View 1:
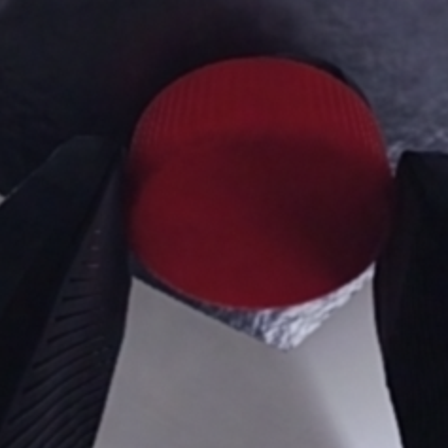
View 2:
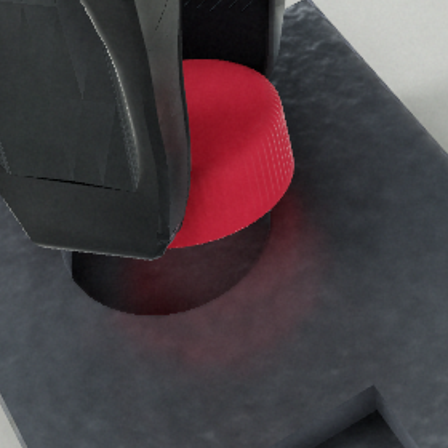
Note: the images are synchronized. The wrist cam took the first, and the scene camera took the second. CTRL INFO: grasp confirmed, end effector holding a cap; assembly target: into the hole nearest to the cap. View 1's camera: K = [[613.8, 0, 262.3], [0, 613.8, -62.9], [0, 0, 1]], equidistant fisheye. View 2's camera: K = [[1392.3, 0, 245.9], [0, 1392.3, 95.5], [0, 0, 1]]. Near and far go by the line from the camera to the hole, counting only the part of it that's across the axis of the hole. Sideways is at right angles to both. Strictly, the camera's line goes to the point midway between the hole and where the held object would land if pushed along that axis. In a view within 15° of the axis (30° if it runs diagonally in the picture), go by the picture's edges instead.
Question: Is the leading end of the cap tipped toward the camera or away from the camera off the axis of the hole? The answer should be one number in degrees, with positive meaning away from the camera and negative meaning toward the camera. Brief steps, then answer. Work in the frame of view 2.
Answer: Leading end at [188, 179]
10 mm back along its center line: [174, 122]
If it were straight, that would be at [176, 136]
The difference has a component of 16.5 px away from the camera
At about 5.62 px/mm, that's 16.5 / 5.62 = 2.9 mm
Its back end leans asin(2.9 / 10) = 17° that way, so its leading end points toward the camera
Final answer: -17
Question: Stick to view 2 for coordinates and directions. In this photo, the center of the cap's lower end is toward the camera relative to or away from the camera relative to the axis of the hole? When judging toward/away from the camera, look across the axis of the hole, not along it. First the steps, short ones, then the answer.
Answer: View 2: leading end at [188, 179], hole at [164, 222]
View 1: leading end at [257, 165], hole at [269, 160]
Let g be the gap along the axis, d the offset away from view 2's camera, and s the offset to the right in view 2
s ≈ 5.1 mm
In view 2 it looks 4.6 mm out along the axis: 0.59 g + 0.81 d - 0.02 s = 4.6
In view 1 it looks -1.6 mm across the axis (right is positive): -1.0 d - 0.07 s = -1.6
Solving: g = 6.3 mm, d = 1.2 mm
Final answer: away
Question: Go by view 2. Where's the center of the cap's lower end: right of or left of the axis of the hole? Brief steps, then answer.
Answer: Leading end at [188, 179], hole at [164, 222]
Gap along the axis ≈ 6.2 mm
Pushed straight in, it lands at [196, 205]
Its miss has a component of 35.1 px right
Scale that way ≈ 6.93 px/mm
Offset = 35.1 / 6.93 = 5.1 mm
Final answer: right
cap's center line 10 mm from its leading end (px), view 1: [258, 223]
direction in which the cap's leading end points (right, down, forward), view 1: [-0.02, -0.31, 0.95]
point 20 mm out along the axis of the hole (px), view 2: [137, 137]
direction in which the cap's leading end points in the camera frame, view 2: [0.18, 0.82, 0.54]
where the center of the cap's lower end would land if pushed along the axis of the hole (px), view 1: [243, 140]
